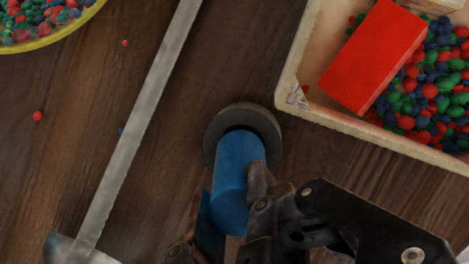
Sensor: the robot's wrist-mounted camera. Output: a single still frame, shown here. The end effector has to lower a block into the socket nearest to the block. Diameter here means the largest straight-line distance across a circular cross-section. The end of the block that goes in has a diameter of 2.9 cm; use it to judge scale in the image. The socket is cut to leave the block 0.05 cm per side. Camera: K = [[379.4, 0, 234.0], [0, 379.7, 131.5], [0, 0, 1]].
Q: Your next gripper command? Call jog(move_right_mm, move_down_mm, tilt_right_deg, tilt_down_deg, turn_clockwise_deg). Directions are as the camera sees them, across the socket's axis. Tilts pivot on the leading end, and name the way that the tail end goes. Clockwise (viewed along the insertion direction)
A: jog(0.0, -0.3, -5, -15, 0)
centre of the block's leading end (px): [240, 150]
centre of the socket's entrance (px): [241, 148]
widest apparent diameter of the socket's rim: 49 px
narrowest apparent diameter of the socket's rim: 47 px
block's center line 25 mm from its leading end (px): [240, 173]
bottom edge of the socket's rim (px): [241, 171]
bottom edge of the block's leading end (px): [240, 171]
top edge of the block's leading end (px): [240, 129]
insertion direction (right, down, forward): [0.10, -0.20, 0.97]
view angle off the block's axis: 29 degrees
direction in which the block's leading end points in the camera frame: [0.02, -0.45, 0.89]
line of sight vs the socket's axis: 15 degrees
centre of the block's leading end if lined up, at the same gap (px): [240, 150]
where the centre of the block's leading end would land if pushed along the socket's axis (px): [241, 148]
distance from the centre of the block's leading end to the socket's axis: 0.3 mm
